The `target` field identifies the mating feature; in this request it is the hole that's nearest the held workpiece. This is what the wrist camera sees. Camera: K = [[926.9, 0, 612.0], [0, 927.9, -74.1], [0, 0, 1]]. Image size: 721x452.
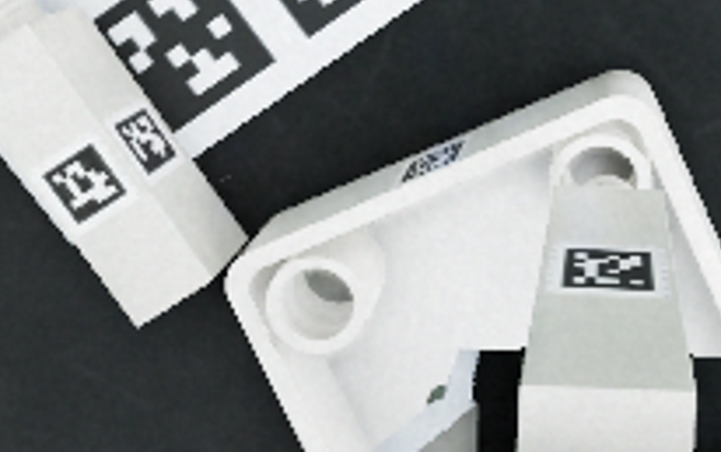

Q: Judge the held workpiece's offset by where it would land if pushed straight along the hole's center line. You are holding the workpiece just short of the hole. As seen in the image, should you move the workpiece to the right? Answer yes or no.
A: No
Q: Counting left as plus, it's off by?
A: -2.0 mm
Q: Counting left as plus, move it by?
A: 2.0 mm
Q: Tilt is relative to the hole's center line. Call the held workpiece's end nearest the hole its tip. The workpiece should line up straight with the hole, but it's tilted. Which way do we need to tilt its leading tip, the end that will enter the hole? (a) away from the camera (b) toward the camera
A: b
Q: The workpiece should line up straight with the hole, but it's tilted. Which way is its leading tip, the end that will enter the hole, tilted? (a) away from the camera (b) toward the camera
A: a
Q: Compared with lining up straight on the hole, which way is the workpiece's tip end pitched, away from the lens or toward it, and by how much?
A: Away from the lens, 3°
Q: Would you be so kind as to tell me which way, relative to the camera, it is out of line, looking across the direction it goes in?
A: Away from the camera
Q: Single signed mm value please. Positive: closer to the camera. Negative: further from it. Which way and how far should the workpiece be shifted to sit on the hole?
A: 3.2
